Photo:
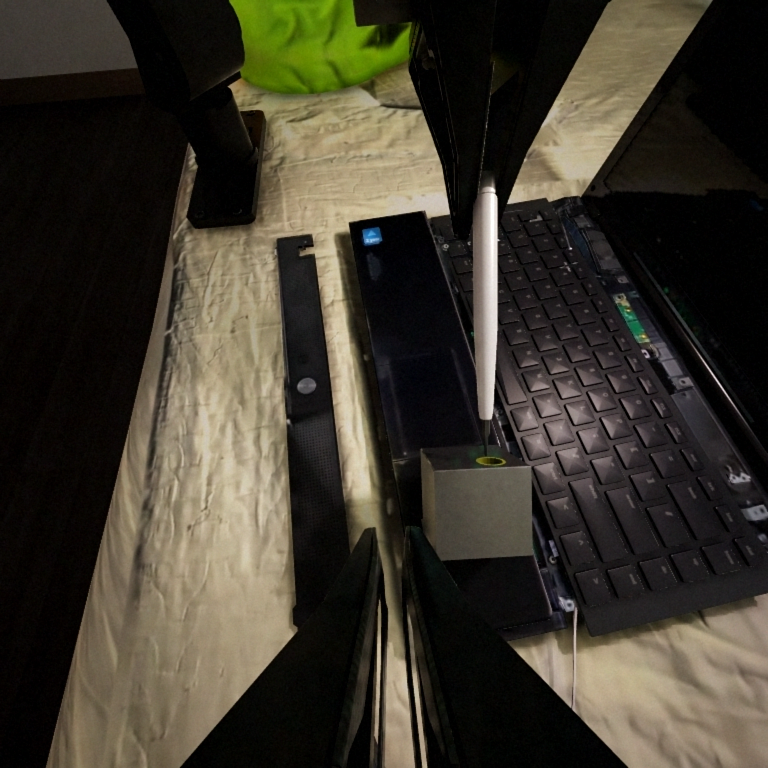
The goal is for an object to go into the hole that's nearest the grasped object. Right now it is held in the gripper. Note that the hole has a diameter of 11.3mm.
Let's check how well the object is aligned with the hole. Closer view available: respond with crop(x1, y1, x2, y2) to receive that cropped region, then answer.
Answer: crop(420, 390, 520, 490)
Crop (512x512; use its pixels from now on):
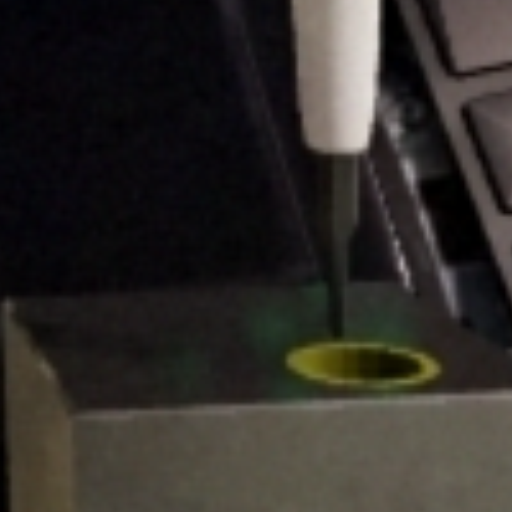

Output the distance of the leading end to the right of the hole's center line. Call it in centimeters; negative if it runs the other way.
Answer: -0.22

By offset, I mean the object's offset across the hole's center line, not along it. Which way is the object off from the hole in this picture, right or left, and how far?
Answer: Left, 2.2 mm

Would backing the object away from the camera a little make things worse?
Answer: No

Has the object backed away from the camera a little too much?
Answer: No
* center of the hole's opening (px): (361, 363)
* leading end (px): (337, 344)
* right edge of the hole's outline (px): (424, 367)
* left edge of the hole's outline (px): (300, 360)
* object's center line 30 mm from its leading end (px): (336, 30)
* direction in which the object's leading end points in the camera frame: [0.04, 0.99, 0.11]
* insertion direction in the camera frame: [0.04, 1.00, 0.05]
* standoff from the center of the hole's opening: 0.26 cm
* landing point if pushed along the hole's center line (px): (338, 372)
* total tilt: 4°
